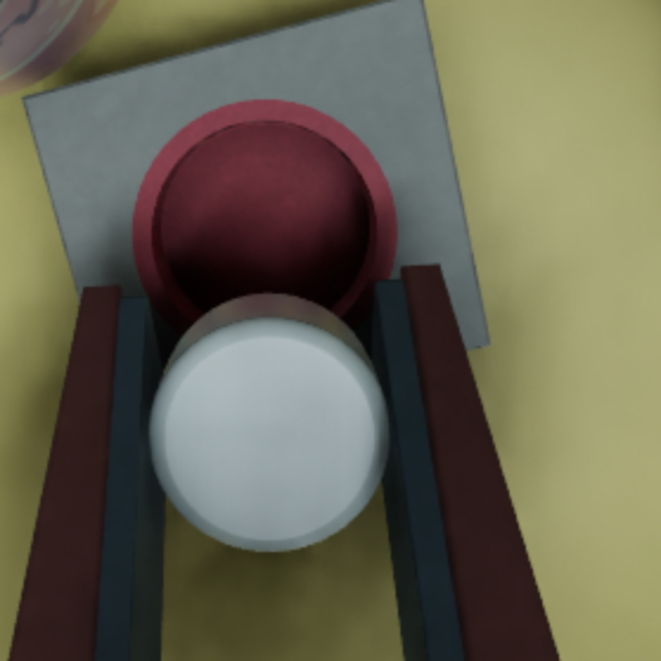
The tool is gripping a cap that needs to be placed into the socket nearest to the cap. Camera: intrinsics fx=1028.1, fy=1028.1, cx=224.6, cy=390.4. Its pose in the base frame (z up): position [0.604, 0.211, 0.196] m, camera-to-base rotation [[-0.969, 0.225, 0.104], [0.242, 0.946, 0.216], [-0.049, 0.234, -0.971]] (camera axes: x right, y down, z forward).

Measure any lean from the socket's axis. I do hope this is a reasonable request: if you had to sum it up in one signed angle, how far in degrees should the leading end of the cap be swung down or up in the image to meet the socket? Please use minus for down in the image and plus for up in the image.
+2°

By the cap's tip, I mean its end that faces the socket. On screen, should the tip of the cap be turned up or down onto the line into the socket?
up

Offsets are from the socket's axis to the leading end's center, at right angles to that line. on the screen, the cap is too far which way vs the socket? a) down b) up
a

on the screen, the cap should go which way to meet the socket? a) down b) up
b

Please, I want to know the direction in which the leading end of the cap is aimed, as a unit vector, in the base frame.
[0.01, 0.03, -1.00]

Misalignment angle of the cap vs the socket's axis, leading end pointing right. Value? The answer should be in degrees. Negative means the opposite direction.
0

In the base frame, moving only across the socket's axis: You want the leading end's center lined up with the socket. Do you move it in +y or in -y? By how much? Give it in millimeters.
18.1 mm -y
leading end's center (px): [269, 399]
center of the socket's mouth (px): [263, 236]
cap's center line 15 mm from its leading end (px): [268, 428]
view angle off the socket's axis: 5 deg

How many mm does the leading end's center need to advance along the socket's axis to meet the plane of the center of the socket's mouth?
Hard to tell when looking along the axis: probably 11 to 26 mm. A look from the side would help.
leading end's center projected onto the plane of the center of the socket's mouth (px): [270, 369]
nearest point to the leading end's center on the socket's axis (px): [261, 249]
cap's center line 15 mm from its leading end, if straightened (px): [268, 432]
